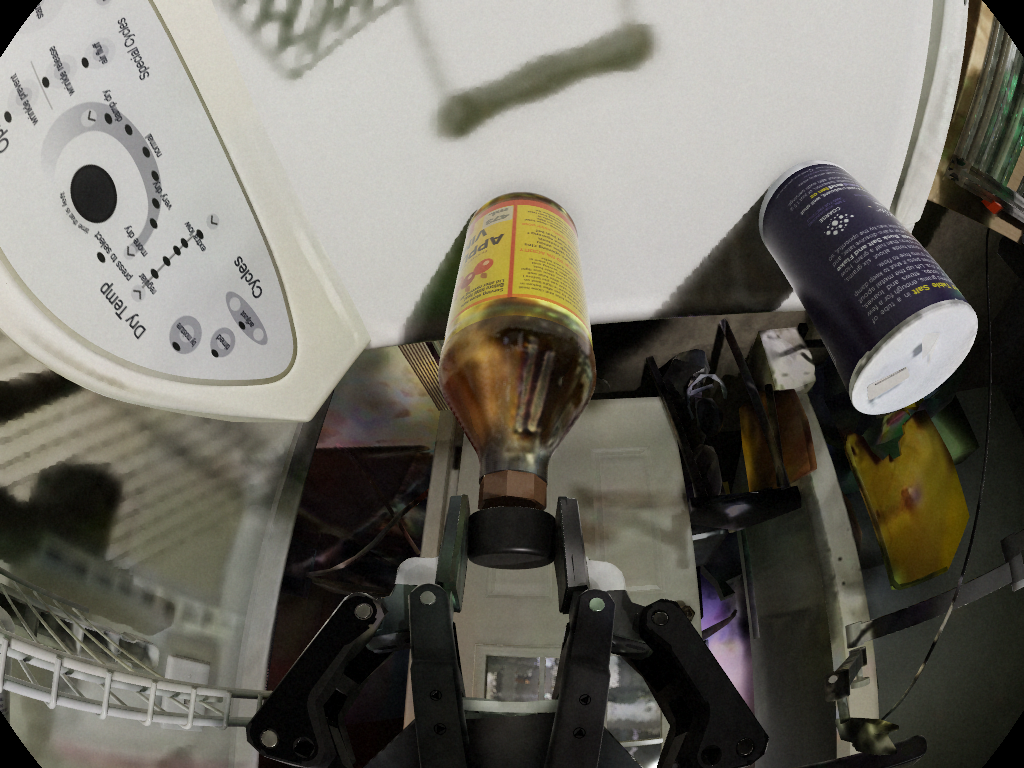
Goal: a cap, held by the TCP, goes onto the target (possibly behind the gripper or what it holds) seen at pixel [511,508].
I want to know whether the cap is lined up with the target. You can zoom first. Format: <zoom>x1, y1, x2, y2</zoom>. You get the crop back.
<zoom>470, 480, 590, 600</zoom>
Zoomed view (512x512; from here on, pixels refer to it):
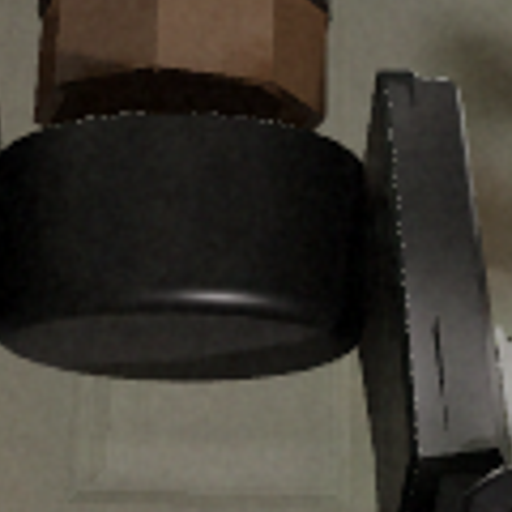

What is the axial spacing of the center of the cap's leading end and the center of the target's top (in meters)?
0.006 m

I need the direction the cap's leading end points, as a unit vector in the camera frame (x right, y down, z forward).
[0.02, -0.80, 0.60]

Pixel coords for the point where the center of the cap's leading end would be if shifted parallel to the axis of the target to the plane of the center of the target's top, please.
(181, 111)

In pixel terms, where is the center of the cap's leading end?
(179, 172)

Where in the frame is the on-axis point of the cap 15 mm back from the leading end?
(175, 344)

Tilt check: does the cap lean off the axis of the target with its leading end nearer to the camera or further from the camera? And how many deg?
nearer, 1 deg

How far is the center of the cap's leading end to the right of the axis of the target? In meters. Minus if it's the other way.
0.000

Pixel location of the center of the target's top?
(178, 121)
